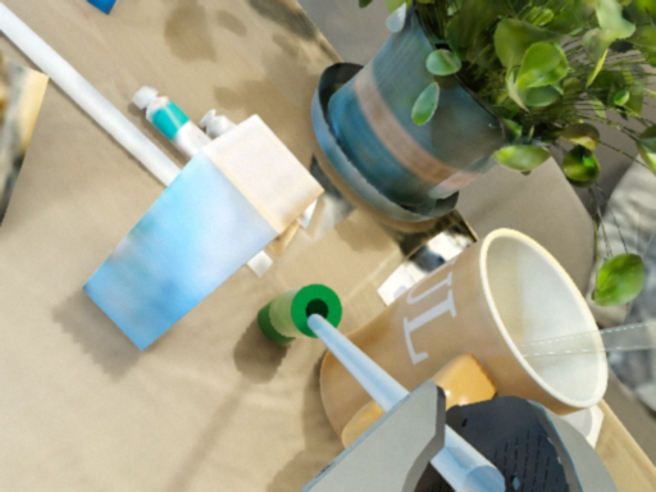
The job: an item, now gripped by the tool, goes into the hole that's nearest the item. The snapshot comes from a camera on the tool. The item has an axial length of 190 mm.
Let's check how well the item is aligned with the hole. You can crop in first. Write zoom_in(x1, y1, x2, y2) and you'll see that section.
zoom_in(280, 240, 410, 370)
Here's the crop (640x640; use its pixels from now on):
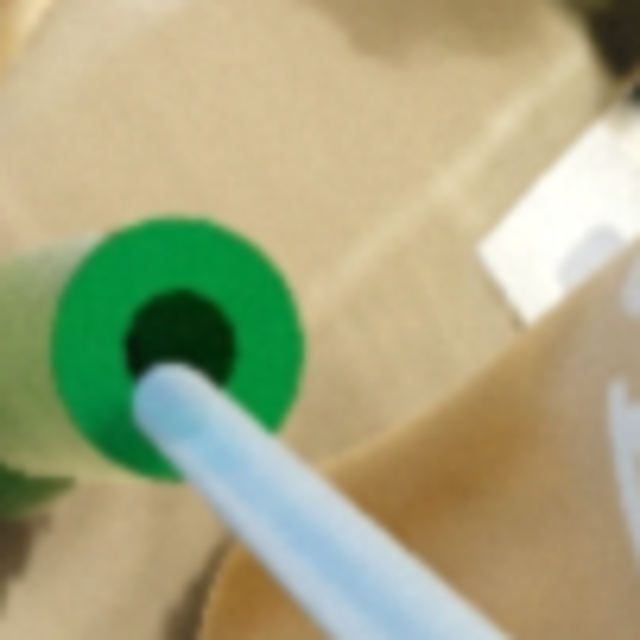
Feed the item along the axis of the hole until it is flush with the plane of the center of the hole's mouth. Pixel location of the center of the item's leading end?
(157, 404)
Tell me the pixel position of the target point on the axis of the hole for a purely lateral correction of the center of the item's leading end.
(196, 346)
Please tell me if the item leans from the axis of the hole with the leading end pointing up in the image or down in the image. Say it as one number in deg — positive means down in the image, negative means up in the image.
-9
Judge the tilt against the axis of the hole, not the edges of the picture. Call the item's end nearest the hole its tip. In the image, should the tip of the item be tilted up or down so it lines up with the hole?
down
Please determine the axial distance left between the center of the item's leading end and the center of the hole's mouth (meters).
0.005 m
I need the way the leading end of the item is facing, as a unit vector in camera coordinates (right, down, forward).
[-0.17, -0.02, 0.98]
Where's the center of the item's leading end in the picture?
(172, 403)
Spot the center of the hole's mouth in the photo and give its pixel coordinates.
(180, 348)
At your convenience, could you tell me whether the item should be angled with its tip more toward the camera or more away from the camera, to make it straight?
Toward
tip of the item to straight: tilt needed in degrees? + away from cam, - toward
-10°
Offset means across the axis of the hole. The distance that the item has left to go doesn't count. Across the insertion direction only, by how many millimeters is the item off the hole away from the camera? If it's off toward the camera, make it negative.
-3 mm
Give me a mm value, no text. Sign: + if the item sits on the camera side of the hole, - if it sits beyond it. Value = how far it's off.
3
